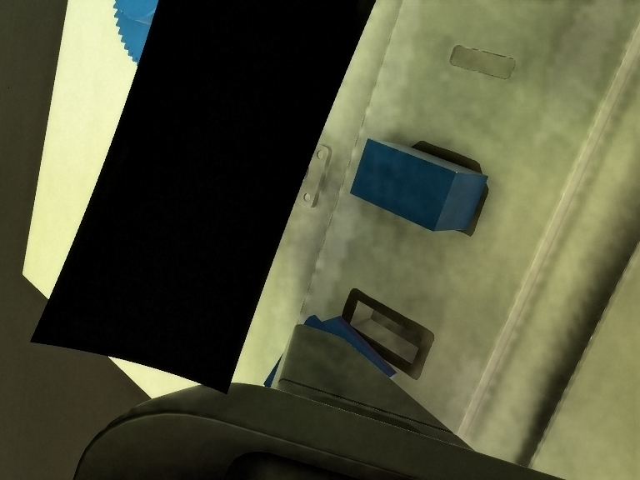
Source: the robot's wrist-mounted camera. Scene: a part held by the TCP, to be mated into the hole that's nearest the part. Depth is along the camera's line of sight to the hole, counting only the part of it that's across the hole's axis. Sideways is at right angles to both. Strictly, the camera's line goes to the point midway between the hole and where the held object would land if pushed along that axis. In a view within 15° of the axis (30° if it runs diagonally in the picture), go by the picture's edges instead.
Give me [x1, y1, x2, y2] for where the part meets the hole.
[290, 250, 470, 430]
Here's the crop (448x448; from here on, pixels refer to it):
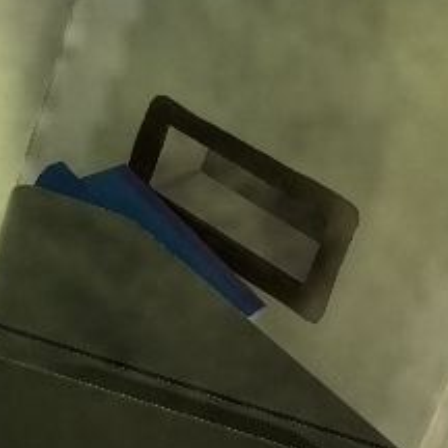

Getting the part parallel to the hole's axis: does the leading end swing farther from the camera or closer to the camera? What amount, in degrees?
0 deg

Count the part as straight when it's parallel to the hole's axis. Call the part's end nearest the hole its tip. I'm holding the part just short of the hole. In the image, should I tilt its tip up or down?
Down

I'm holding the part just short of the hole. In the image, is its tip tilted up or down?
Up

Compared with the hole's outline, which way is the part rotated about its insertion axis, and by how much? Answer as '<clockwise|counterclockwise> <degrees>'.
clockwise 15

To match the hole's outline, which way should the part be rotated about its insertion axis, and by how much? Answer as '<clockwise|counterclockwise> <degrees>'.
counterclockwise 15

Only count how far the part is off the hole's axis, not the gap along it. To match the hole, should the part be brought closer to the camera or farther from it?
Closer

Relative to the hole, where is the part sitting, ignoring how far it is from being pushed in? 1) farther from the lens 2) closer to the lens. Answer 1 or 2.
1
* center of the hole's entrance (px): [232, 203]
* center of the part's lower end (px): [175, 257]
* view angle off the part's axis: 35 deg
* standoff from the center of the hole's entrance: 8.5 mm
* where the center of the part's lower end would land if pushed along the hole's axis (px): [223, 238]
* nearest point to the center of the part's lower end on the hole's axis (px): [184, 219]
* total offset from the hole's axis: 3.7 mm
